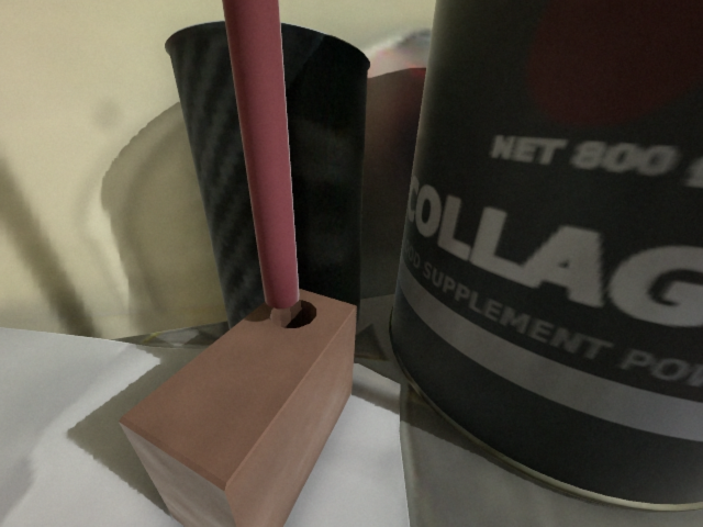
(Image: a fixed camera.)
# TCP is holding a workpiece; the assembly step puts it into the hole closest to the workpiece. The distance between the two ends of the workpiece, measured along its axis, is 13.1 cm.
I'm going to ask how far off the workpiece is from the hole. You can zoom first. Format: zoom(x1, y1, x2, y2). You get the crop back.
zoom(150, 180, 370, 400)
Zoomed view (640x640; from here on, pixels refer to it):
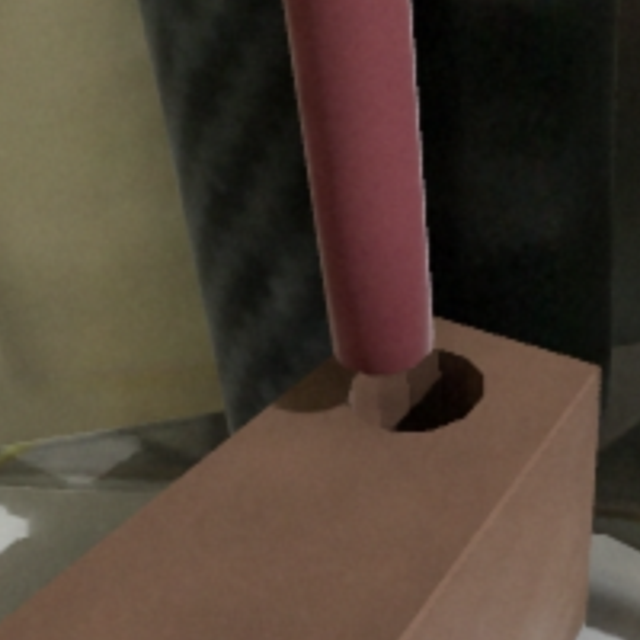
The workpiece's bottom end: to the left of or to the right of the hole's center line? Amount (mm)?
Left, 2.7 mm
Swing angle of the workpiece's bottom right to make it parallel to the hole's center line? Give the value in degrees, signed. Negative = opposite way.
-1
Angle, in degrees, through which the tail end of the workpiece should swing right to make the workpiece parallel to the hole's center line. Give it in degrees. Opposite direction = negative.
1
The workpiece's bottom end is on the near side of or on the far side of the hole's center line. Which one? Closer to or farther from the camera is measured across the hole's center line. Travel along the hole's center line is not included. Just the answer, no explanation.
Near side
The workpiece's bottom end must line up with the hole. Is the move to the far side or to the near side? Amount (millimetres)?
Far side, 3.2 mm
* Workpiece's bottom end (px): (385, 353)
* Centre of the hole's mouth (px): (417, 387)
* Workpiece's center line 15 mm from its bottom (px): (369, 204)
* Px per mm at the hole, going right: 10.5
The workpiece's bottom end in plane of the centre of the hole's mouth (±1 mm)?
No
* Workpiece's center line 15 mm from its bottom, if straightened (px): (371, 202)
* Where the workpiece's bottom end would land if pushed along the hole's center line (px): (390, 412)
